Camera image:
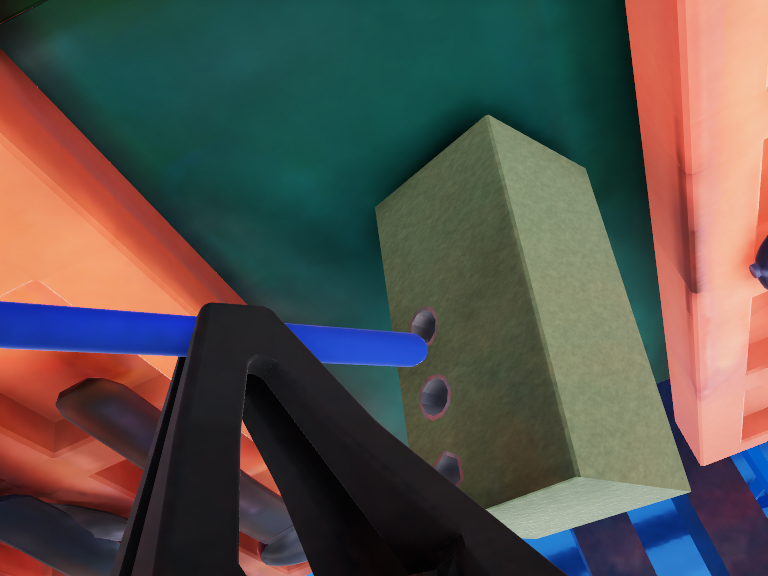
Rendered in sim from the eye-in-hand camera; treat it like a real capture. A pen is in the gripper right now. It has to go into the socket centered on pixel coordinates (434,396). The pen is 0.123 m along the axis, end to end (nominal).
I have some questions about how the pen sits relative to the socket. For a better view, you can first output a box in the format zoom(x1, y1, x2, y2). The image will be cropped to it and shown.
zoom(320, 240, 550, 470)
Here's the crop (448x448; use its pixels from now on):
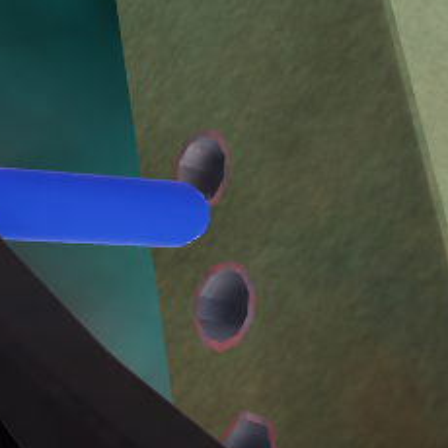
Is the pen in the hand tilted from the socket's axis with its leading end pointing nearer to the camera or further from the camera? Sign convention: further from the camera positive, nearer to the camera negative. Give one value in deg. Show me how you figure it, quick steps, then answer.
If it were straight, the pen would be seen about 49° from end-on
It's seen about 53° from end-on
Its back end leans 53 - 49 = 4° further from the camera, so its leading end points nearer to the camera
Answer: -4
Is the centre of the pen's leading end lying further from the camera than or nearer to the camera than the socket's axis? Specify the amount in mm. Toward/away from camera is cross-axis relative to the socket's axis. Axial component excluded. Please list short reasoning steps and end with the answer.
Leading end at (195, 215), socket at (223, 305)
Gap along the axis ≈ 12.5 mm
Pushed straight in, it lands at (269, 233)
Its miss has a component of 30.7 px nearer to the camera
Scale that way ≈ 5.49 px/mm
Offset = 30.7 / 5.49 = 5.6 mm
Answer: 5.6 mm nearer
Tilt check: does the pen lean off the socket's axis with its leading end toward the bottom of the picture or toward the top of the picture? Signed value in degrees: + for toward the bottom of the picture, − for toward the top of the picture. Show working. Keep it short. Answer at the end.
Leading end at (195, 215)
20 mm back along its center line: (52, 206)
If it were straight, that would be at (62, 181)
The difference has a component of 25.9 px toward the bottom of the picture
At about 9.04 px/mm, that's 25.9 / 9.04 = 2.9 mm
Its back end leans asin(2.9 / 20) = 8° that way, so its leading end points toward the top of the picture
Answer: -8
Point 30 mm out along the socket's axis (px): (32, 266)
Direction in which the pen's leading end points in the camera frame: [0.82, 0.10, 0.56]
